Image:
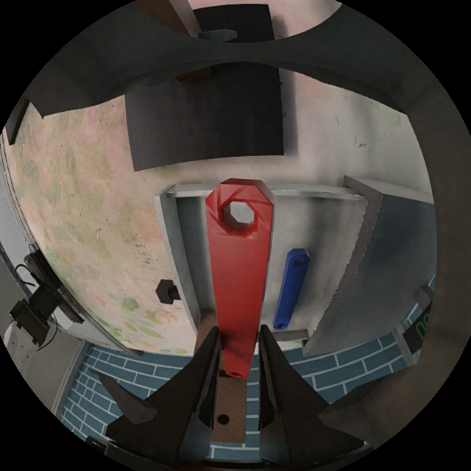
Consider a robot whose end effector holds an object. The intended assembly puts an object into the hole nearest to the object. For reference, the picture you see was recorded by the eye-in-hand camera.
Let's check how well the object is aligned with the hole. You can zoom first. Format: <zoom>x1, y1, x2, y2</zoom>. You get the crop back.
<zoom>210, 320, 310, 420</zoom>
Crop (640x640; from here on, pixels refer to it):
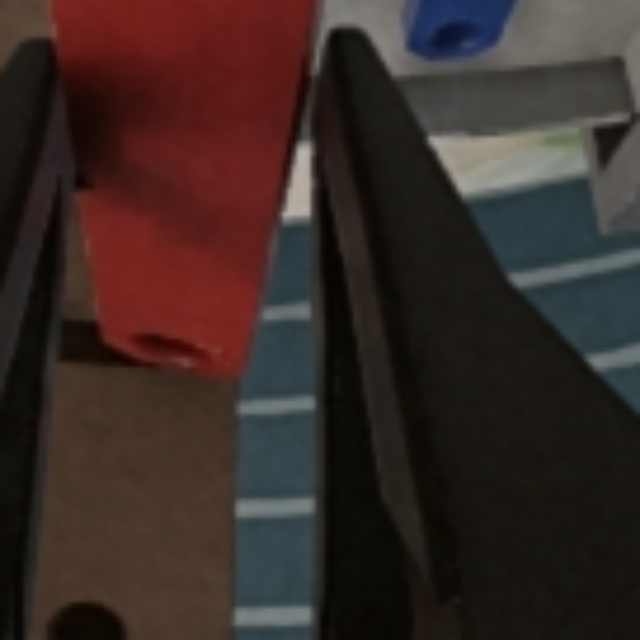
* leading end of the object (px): (181, 341)
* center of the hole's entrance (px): (108, 333)
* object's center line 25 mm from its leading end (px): (182, 287)
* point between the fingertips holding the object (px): (189, 77)
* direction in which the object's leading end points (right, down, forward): [0.00, 0.88, 0.47]
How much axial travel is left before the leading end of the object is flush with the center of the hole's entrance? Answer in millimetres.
Can't tell exactly at this size: about 0 to 20 mm. A closer look would help.
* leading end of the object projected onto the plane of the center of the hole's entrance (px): (181, 352)
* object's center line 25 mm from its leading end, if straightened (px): (178, 293)
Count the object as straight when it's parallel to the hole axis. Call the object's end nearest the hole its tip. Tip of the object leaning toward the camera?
Yes
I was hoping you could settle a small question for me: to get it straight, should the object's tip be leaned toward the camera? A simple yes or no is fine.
No
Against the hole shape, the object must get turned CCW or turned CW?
CCW
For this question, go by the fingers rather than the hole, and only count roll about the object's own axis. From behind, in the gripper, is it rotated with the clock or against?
with
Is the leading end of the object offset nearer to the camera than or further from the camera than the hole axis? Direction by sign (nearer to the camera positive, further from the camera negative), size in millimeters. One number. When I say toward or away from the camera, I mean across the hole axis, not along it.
5
